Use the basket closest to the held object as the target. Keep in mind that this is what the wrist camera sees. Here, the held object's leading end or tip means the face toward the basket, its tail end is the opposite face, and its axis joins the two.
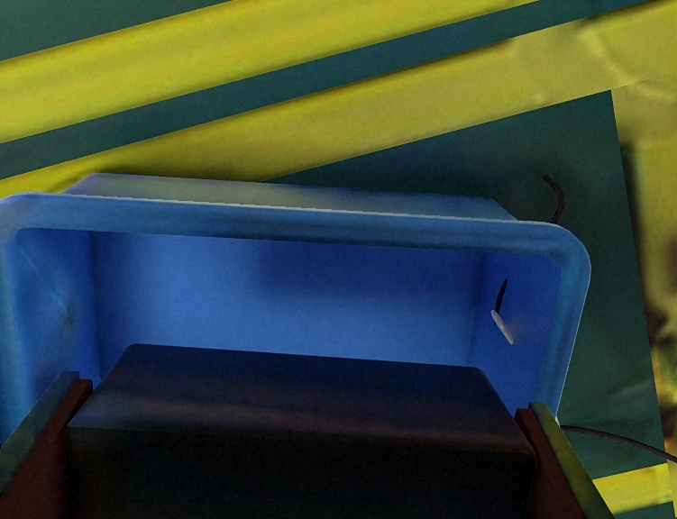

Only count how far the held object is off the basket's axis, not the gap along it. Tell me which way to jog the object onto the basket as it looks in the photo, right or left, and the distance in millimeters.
Left, 5 millimeters
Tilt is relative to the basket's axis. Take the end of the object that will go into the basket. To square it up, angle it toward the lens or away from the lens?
Toward the lens
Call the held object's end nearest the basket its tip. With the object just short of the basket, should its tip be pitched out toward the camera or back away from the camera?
Out toward the camera
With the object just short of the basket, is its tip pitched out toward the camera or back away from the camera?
Back away from the camera
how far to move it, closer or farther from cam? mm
farther, 3 mm
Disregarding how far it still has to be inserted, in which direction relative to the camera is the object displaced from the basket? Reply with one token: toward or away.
toward
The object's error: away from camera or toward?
Toward the camera.
